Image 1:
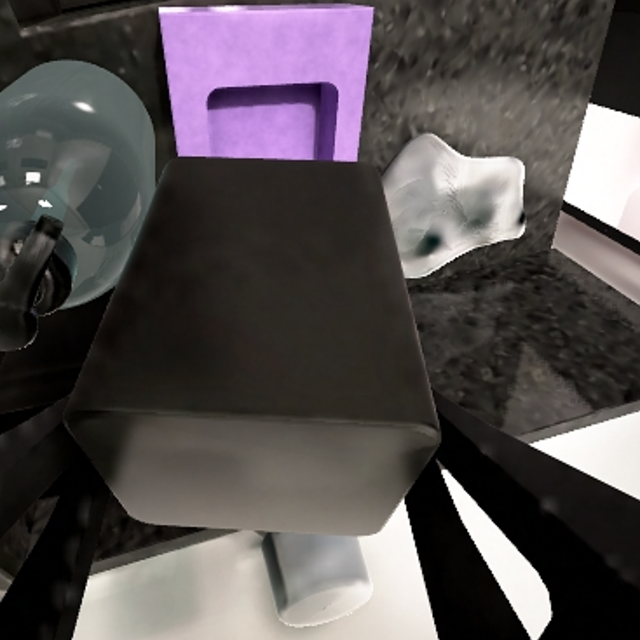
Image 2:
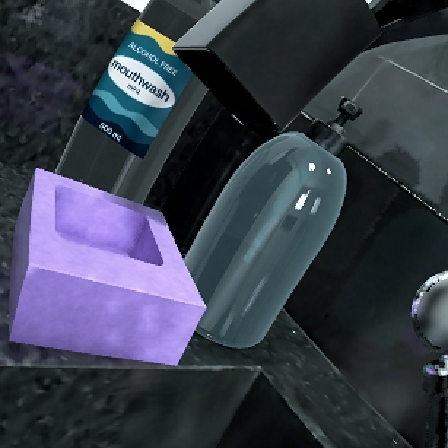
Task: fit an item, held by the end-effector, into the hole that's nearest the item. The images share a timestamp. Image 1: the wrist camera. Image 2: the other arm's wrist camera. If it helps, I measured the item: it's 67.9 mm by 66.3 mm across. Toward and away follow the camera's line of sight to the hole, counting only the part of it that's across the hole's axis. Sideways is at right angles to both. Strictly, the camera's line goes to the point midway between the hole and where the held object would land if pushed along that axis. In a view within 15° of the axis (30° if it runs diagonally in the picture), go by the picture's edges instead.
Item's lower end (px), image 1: (270, 242)
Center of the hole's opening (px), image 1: (274, 151)
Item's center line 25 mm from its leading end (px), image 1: (266, 292)
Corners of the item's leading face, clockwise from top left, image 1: (160, 154), (385, 161), (352, 307), (188, 300)
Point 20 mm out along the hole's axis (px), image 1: (282, 164)
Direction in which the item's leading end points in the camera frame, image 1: [0.05, -0.72, 0.69]
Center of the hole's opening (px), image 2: (106, 223)
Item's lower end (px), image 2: (223, 88)
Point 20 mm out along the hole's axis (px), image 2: (120, 192)
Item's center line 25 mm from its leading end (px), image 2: (254, 56)
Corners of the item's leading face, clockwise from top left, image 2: (168, 47), (209, 47), (285, 135), (235, 118)
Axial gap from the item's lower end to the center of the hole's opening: 97.3 mm
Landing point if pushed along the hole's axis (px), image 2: (138, 234)
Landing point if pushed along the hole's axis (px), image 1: (233, 154)
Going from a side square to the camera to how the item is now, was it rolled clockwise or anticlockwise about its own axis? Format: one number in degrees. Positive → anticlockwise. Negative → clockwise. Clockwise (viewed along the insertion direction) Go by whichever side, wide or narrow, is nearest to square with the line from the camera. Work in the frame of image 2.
21
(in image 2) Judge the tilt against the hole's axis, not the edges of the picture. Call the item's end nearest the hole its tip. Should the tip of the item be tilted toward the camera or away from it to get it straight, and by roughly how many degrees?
Away from the camera, 15°
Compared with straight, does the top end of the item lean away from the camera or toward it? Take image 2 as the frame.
away
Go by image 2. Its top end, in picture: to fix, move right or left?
left
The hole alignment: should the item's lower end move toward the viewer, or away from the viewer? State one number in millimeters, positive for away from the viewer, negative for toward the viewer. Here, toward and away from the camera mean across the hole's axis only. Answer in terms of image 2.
-7.3
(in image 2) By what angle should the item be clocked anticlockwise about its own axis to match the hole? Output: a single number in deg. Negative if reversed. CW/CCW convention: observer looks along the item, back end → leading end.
0
